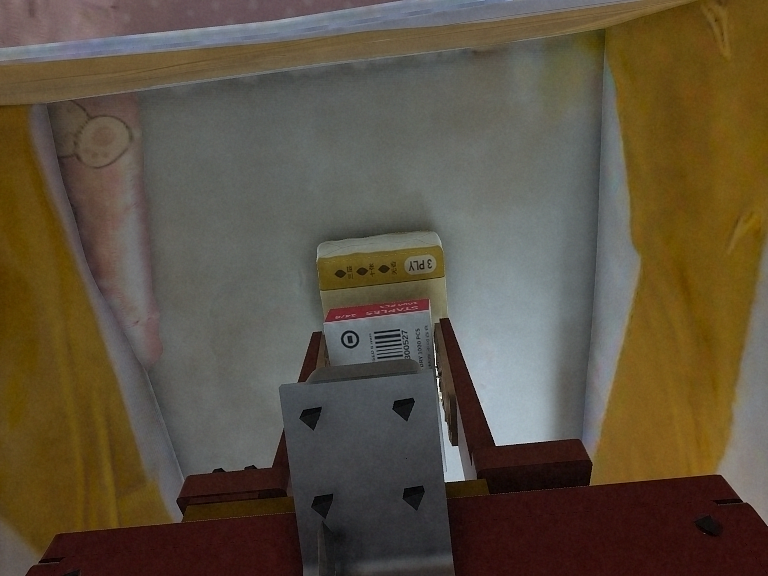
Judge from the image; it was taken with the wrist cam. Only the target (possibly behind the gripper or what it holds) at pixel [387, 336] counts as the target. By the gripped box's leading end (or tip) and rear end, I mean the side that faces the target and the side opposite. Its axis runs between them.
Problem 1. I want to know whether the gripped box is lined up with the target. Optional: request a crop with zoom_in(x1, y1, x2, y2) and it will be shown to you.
zoom_in(210, 200, 550, 540)
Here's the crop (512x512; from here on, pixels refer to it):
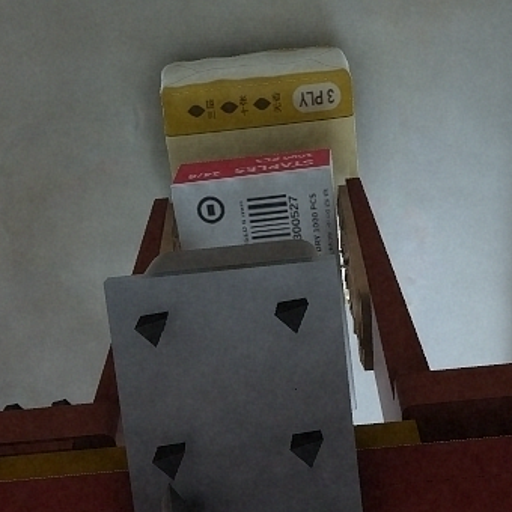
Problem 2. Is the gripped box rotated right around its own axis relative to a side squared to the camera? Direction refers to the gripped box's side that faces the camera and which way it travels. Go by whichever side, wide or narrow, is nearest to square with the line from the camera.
No
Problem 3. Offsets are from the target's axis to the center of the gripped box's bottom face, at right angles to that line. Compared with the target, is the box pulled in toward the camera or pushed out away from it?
Pushed out
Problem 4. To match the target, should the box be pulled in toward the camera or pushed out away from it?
Pulled in
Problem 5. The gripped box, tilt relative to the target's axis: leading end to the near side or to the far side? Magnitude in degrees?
Far side, 3.6°
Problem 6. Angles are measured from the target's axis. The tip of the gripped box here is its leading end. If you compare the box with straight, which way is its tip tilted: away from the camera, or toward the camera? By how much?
Away from the camera, 3.6 degrees
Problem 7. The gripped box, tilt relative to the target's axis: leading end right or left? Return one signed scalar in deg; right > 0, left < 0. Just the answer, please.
+1.0
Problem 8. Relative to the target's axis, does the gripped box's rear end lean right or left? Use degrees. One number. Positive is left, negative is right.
+1.0
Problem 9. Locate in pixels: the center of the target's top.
(266, 205)
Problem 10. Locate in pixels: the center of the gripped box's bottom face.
(269, 274)
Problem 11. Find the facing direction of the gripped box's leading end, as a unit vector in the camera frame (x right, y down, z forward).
[0.01, -0.32, 0.95]
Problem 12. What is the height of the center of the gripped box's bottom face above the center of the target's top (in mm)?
18.8 mm
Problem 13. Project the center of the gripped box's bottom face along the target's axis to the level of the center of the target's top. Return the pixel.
(267, 237)
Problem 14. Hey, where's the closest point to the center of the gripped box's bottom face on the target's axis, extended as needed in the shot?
(268, 240)
